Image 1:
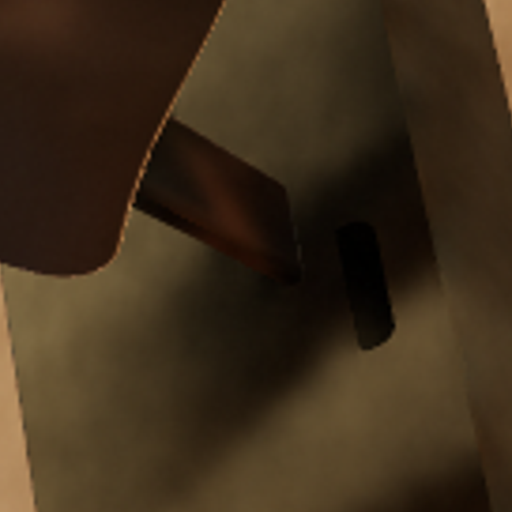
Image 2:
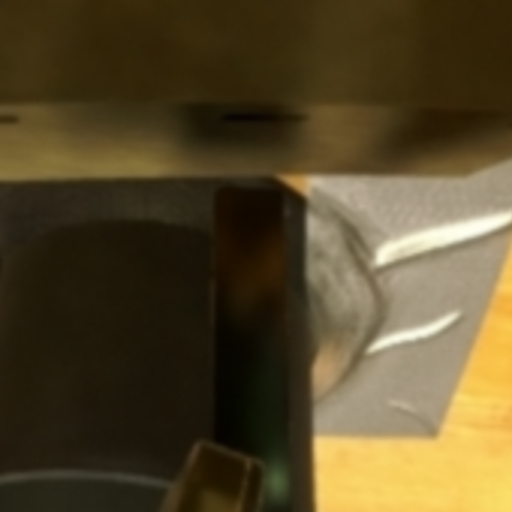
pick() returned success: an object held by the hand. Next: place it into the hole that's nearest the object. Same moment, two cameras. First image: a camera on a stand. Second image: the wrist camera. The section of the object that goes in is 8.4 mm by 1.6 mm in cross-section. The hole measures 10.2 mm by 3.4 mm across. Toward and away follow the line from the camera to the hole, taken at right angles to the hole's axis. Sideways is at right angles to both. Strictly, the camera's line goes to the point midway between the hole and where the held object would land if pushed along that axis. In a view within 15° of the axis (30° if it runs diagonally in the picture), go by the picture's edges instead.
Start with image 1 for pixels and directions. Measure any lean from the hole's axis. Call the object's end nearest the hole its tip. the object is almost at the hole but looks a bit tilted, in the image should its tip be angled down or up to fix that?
its tip should be angled up.
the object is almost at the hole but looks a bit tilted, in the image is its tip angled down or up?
its tip is angled down.
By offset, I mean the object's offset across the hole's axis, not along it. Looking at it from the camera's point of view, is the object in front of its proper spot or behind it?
behind
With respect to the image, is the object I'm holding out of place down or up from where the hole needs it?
up
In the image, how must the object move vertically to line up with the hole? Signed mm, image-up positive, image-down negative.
-1.2 mm
